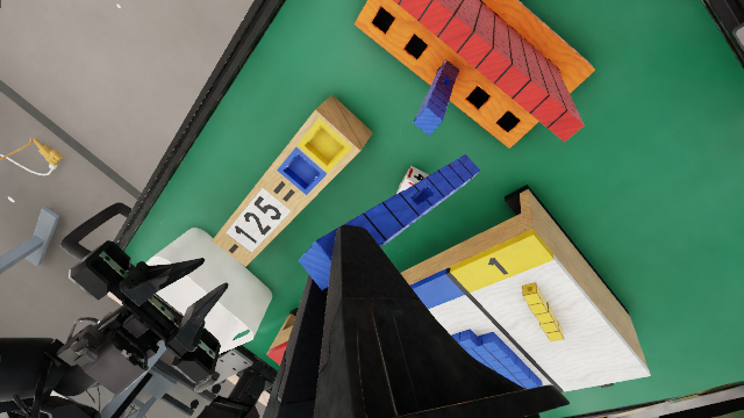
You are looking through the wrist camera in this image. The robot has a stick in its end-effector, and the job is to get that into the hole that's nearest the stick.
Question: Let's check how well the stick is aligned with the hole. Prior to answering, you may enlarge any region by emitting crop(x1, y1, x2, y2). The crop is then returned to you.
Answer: crop(360, 60, 570, 270)
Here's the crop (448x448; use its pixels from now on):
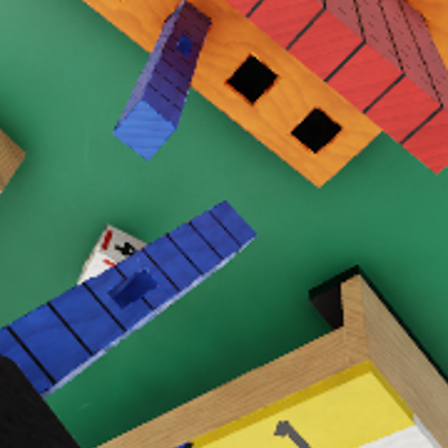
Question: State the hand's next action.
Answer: Swing the stick's tail end 18° right and 12° away from the camera, pivoting on its leading end. Shift the stick 1.8 mm right and 2.1 mm towards the camera. Then push it straight in.
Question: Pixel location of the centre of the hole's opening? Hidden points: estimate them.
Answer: (252, 80)
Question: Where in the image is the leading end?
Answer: (225, 232)
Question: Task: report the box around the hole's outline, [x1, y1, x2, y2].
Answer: [224, 52, 280, 106]
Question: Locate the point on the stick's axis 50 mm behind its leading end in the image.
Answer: (152, 280)
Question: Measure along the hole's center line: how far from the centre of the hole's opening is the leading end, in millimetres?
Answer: Can't tell exactly at this size: roughly 122 to 159 mm. A closer look would help.
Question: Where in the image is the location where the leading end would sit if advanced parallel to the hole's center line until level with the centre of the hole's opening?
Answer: (247, 84)
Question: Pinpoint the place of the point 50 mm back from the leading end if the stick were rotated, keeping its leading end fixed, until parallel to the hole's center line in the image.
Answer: (211, 328)
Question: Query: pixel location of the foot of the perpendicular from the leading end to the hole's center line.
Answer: (232, 226)
